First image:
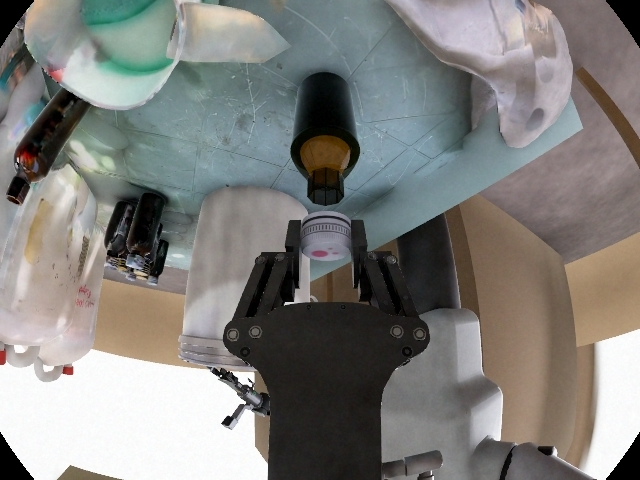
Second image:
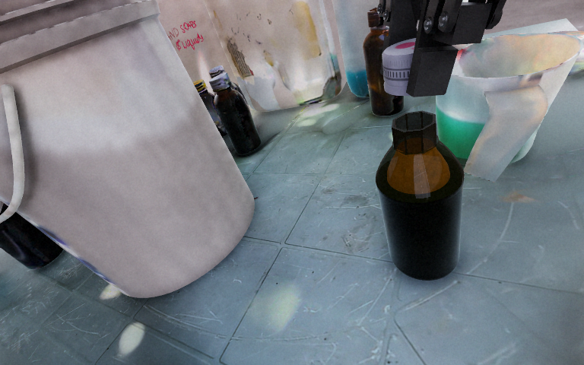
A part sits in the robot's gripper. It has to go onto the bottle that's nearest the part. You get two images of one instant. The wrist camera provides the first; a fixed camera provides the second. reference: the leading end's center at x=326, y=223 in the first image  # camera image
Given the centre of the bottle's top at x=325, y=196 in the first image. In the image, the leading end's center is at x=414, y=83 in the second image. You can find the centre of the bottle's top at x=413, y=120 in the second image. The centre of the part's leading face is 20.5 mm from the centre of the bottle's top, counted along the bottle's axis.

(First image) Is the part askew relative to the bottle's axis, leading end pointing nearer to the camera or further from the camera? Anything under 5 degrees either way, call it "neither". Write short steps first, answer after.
If it were straight, the part would be seen about 63° from end-on
It's seen about 61° from end-on
Its rear end leans 63 - 61 = 2° nearer to the camera, so its leading end points further from the camera
=> neither
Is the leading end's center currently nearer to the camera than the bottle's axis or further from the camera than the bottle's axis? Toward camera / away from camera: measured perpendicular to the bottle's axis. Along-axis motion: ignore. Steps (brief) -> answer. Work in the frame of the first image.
The first image: leading end at x=326, y=223, bottle at x=325, y=196
The second image: leading end at x=414, y=83, bottle at x=413, y=120
Let g be the gap along the axis, d the offset away from the first image's camera, and s the offset to the right in the first image
s ≈ 0.2 mm
In the first image it looks 16.3 mm out along the axis: 0.84 g + 0.54 d = 16.3
In the second image it looks 1.6 mm across the axis (right is positive): -0.93 d + 0.36 s = 1.6
Solving: g = 20.5 mm, d = -1.6 mm
=> Nearer
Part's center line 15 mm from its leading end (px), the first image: x=326, y=246
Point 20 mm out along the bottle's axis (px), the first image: x=326, y=224
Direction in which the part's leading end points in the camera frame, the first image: [0.01, -0.90, 0.43]
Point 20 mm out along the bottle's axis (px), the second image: x=411, y=85
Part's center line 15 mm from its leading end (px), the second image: x=413, y=53
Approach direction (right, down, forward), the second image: [0.30, 0.77, 0.56]
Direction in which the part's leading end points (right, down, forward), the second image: [0.27, 0.79, 0.56]
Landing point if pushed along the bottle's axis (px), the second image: x=416, y=120
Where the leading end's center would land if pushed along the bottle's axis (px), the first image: x=325, y=195
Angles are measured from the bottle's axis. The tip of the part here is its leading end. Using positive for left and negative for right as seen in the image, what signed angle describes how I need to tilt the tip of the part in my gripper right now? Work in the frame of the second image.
-2°
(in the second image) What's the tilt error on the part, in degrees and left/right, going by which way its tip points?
2° left
